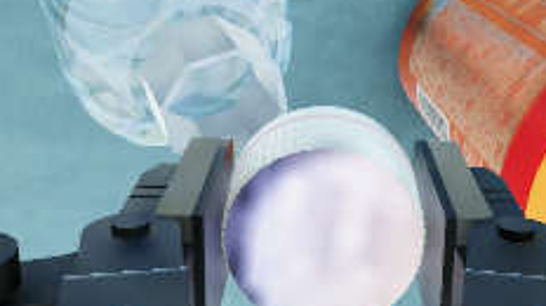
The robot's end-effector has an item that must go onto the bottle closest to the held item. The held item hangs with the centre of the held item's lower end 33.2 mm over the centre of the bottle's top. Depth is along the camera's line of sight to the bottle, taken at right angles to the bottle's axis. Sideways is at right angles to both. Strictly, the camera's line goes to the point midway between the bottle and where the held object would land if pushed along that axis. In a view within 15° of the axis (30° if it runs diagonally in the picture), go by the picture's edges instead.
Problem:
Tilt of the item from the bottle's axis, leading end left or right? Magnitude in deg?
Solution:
Right, 13°
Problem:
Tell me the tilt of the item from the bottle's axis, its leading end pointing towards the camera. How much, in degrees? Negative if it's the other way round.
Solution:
-24
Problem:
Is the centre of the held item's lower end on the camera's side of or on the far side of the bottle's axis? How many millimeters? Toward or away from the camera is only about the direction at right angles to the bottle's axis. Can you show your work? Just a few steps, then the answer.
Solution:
Leading end at (323, 194), bottle at (226, 109)
Gap along the axis ≈ 33.2 mm
Pushed straight on, it lands at (259, 105)
Its miss has a component of 15.6 px away from the camera
Scale that way ≈ 4.09 px/mm
Offset = 15.6 / 4.09 = 3.8 mm
So: Far side, 3.8 mm
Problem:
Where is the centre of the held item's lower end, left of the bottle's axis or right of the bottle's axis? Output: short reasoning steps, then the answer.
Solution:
Leading end at (323, 194), bottle at (226, 109)
Gap along the axis ≈ 33.2 mm
Pushed straight on, it lands at (259, 105)
Its miss has a component of 29.7 px right
Scale that way ≈ 4.97 px/mm
Offset = 29.7 / 4.97 = 6.0 mm
So: Right
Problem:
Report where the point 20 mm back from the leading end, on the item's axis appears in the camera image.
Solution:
(323, 243)
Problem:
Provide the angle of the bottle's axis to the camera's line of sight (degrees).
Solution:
34°
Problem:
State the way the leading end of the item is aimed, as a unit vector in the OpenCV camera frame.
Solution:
[-0.03, -0.30, 0.95]
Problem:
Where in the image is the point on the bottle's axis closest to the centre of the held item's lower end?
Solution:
(285, 200)
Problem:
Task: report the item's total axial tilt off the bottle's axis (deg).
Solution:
27°
